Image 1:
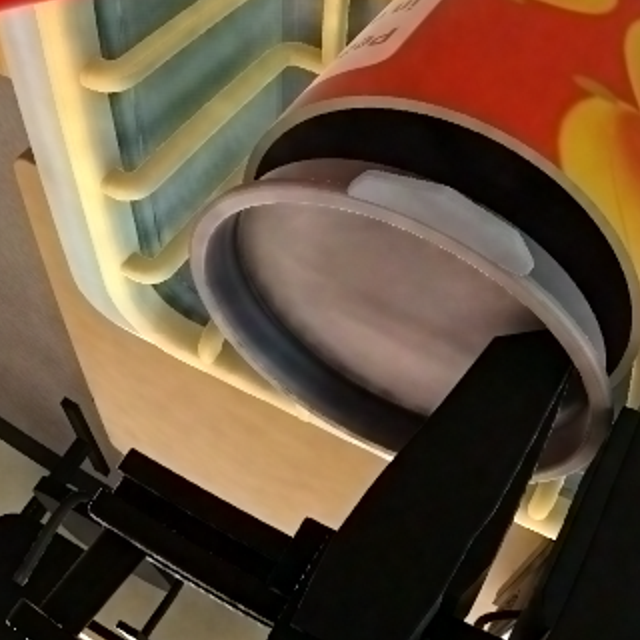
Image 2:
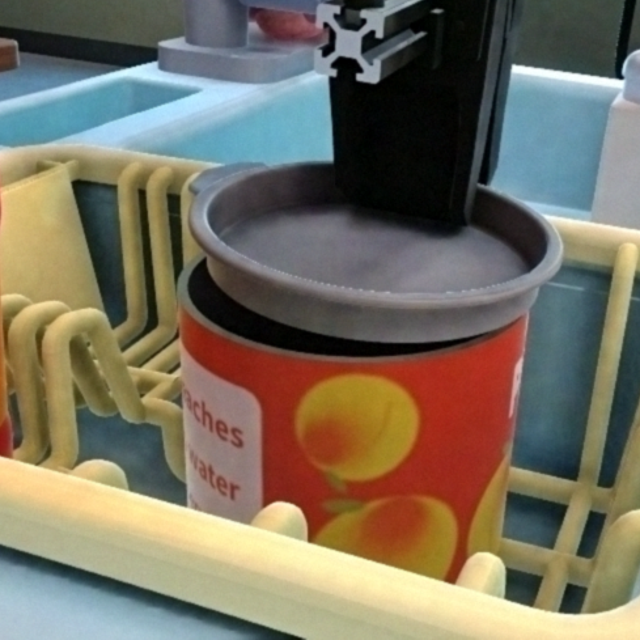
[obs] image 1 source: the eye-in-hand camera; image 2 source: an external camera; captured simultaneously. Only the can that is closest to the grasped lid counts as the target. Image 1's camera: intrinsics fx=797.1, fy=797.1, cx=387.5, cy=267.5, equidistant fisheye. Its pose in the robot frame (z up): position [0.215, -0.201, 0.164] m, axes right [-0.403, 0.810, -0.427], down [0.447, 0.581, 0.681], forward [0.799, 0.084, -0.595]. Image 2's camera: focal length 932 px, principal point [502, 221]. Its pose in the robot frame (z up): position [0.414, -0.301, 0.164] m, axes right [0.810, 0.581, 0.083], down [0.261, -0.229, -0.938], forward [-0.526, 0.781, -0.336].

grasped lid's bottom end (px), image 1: [410, 314]
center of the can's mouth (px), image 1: [429, 280]
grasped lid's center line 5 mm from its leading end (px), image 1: [395, 340]
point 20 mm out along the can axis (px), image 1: [368, 386]
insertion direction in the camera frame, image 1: [0.43, -0.68, 0.60]
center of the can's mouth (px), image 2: [359, 280]
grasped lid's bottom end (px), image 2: [377, 263]
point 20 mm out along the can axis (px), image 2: [362, 176]
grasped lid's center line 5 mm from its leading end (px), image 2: [380, 238]
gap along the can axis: 4.2 mm
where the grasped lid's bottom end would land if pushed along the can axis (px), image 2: [376, 285]
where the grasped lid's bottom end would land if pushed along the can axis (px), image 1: [422, 294]
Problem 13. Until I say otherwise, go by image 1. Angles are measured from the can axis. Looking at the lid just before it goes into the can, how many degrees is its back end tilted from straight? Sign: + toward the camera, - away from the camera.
-4°
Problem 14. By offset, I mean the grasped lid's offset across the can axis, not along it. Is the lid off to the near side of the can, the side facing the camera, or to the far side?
far
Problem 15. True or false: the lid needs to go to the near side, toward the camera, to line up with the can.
True
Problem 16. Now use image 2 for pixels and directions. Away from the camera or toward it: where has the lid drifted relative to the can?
Toward it
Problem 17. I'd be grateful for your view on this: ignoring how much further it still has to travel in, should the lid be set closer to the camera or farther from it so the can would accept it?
farther
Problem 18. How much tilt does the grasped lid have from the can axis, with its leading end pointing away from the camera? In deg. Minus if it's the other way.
+1
